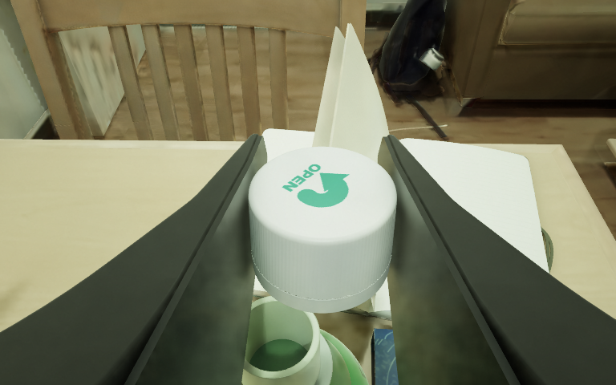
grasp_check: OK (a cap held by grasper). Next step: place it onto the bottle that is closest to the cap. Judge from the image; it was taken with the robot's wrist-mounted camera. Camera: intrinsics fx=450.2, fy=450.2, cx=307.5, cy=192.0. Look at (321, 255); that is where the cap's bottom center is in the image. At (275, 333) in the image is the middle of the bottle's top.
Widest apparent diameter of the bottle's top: 91 px
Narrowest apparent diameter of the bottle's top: 83 px
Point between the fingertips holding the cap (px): (318, 144)
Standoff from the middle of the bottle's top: 34.2 mm
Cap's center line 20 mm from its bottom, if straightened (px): (321, 194)
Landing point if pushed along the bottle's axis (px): (321, 328)

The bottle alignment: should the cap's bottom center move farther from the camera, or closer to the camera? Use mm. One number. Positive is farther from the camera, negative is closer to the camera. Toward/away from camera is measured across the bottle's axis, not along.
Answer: -0.3

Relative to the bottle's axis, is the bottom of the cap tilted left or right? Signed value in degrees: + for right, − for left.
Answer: -1

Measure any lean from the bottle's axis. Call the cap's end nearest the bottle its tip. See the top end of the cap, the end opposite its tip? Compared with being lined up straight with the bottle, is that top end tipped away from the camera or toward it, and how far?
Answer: Away from the camera, 5 degrees.
